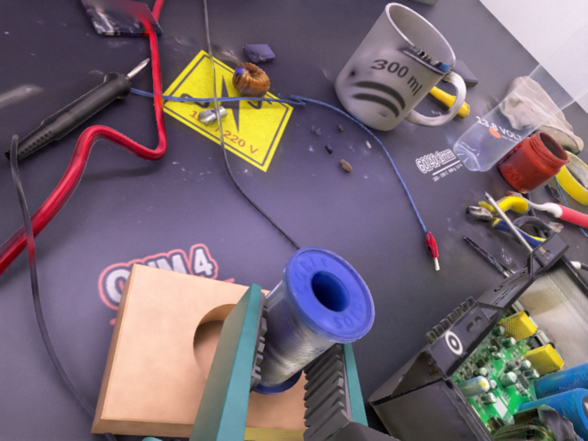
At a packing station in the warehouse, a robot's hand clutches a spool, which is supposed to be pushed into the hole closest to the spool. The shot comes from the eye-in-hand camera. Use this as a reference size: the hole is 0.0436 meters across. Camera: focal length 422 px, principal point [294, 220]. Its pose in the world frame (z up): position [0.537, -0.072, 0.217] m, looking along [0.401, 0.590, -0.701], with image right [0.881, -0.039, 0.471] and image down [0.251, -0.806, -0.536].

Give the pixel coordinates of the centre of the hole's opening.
[237, 346]

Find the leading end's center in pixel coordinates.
[263, 351]

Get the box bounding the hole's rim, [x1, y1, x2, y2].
[193, 303, 278, 393]

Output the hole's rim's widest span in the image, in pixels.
92

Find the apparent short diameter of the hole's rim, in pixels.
83

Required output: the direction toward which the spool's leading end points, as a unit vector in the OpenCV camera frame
[-0.52, 0.62, 0.58]

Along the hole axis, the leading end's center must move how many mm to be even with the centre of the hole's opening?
17 mm

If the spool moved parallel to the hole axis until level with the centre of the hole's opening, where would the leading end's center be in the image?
[248, 362]

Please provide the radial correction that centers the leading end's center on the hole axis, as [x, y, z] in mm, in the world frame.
[-5.9, 7.0, 0.0]

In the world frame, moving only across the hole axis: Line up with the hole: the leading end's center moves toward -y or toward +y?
+y

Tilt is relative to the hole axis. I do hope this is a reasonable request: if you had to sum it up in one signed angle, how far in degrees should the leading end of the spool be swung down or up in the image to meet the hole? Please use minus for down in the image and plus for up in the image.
+8°

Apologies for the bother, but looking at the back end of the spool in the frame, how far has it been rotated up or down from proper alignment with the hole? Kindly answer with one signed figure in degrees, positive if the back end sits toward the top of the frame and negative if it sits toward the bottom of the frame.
+8°

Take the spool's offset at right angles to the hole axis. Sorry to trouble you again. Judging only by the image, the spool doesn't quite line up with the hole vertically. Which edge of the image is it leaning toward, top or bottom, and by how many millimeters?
Bottom, 7 mm

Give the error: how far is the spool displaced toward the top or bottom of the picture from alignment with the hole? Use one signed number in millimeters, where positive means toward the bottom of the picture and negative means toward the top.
+7 mm

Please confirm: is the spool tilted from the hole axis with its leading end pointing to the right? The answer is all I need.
no

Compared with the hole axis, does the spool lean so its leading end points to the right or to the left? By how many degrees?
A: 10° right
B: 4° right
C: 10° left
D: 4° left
D

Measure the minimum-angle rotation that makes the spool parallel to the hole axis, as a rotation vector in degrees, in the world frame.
[8, -4, 0]
